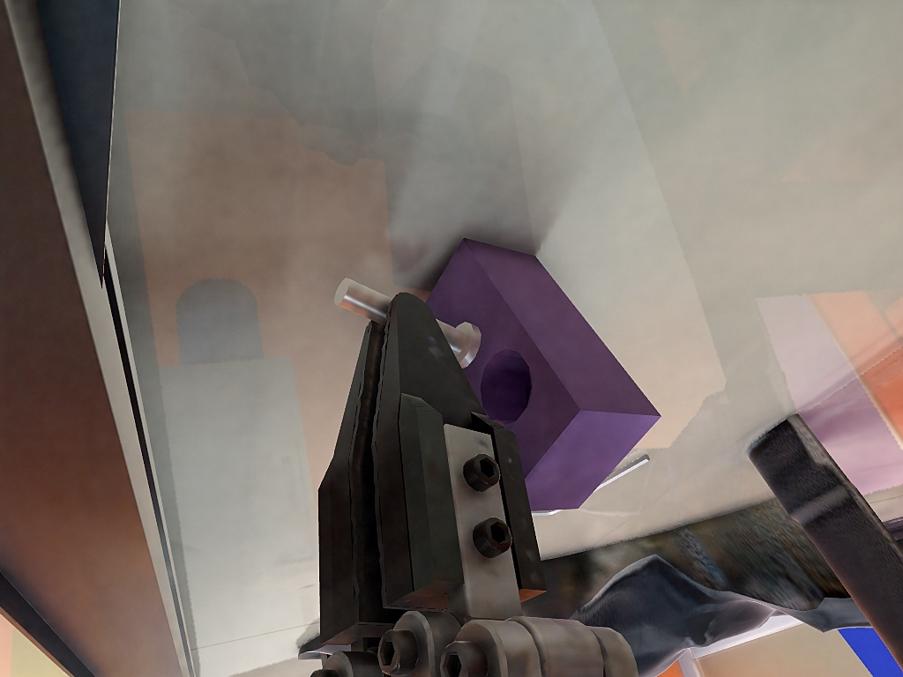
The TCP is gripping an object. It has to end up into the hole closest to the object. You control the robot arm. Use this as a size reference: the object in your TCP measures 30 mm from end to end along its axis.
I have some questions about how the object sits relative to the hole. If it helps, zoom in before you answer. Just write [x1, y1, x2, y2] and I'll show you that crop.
[300, 250, 560, 510]
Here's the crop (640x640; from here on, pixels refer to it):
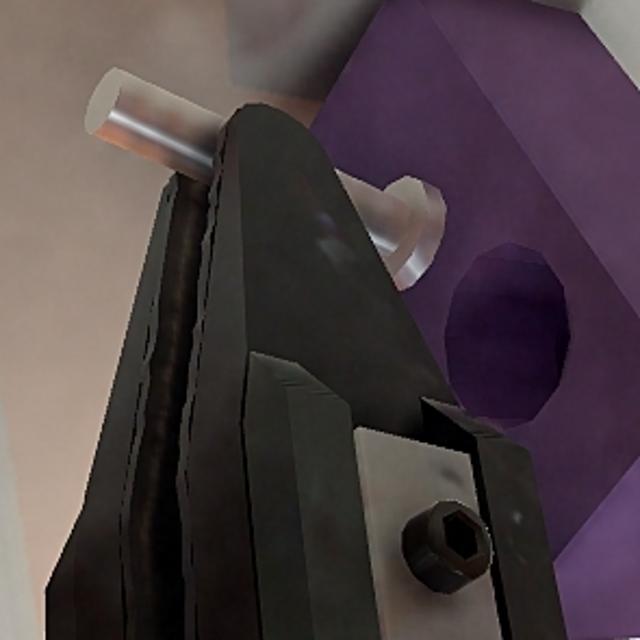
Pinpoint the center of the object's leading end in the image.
(409,238)
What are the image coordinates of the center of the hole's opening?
(504,335)
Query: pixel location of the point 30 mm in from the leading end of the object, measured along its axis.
(102,100)
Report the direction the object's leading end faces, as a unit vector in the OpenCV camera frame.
[0.79, 0.36, 0.49]
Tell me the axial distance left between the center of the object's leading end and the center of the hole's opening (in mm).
6.0 mm
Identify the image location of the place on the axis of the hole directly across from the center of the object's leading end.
(449,330)
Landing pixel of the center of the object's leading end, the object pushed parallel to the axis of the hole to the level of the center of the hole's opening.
(463,245)
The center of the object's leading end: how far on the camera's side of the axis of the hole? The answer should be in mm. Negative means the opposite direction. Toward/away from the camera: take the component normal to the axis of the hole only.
-6.7
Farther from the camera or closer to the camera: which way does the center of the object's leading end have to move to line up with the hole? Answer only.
closer
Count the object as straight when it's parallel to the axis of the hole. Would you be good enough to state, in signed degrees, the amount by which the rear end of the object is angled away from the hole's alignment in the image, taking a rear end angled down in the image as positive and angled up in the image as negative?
-14°
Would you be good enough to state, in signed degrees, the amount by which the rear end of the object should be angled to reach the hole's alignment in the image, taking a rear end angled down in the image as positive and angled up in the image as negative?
+14°
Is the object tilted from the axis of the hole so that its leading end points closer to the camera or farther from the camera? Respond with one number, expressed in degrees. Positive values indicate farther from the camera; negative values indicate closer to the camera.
-6
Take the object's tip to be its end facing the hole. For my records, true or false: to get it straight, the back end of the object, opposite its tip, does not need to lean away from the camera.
True
